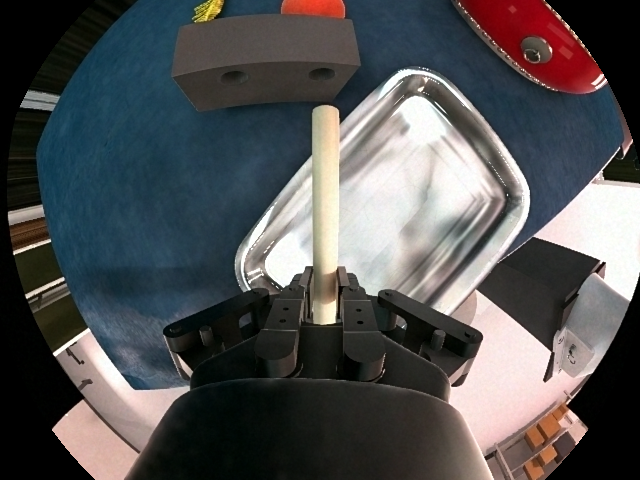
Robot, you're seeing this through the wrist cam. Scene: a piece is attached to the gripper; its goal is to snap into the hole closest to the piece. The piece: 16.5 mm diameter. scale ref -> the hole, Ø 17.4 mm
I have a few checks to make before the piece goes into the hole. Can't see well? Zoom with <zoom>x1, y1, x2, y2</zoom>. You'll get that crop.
<zoom>240, 30, 380, 170</zoom>
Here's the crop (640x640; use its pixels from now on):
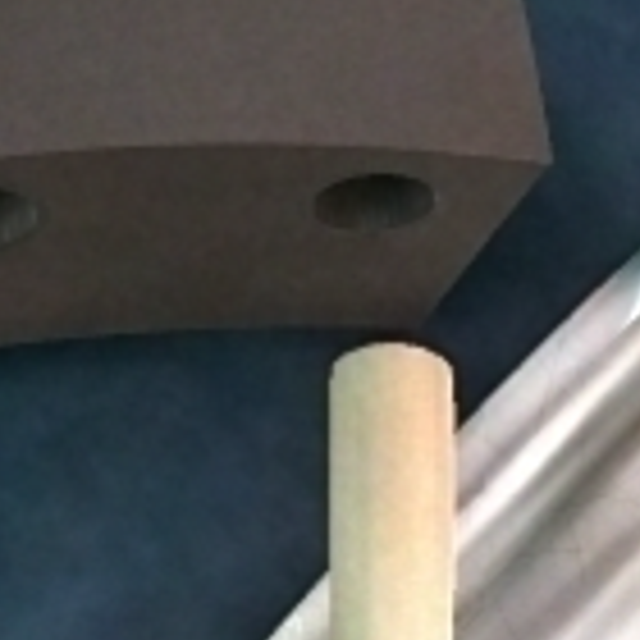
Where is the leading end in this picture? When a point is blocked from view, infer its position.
(391, 354)
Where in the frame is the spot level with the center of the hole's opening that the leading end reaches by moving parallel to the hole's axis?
(376, 209)
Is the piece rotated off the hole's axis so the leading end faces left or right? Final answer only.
right
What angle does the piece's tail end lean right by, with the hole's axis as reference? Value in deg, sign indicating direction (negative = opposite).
-5
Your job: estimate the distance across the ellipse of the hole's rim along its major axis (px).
126
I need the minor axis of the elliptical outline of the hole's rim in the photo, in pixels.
57
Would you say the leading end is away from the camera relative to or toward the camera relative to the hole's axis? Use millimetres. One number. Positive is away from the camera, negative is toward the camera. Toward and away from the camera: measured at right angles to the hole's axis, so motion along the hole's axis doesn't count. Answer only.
+1.9
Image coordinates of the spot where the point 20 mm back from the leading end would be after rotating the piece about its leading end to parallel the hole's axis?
(404, 490)
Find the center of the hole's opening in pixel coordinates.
(373, 204)
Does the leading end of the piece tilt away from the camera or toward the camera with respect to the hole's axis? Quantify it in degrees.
4° toward
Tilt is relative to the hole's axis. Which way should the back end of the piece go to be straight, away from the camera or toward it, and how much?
Toward the camera, 4 degrees.
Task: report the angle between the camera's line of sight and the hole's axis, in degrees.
60
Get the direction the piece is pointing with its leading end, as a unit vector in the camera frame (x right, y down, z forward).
[0.00, -0.96, -0.28]
